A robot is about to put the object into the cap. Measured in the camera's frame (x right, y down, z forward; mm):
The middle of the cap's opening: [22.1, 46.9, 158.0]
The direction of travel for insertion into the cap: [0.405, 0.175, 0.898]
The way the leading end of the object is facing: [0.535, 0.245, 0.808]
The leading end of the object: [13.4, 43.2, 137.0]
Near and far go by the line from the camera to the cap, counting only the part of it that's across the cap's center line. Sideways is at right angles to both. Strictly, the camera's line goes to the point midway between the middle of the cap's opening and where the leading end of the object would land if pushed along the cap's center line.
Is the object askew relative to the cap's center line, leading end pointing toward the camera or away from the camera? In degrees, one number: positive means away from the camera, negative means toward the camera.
-6.6

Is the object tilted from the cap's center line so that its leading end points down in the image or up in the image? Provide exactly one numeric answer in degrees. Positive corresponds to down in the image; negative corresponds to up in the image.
7.4

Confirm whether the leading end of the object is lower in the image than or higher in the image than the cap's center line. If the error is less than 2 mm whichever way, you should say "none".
none

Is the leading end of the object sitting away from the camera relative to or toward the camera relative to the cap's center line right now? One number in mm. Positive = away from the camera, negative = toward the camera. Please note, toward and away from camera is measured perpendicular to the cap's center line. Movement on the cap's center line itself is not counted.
-0.6
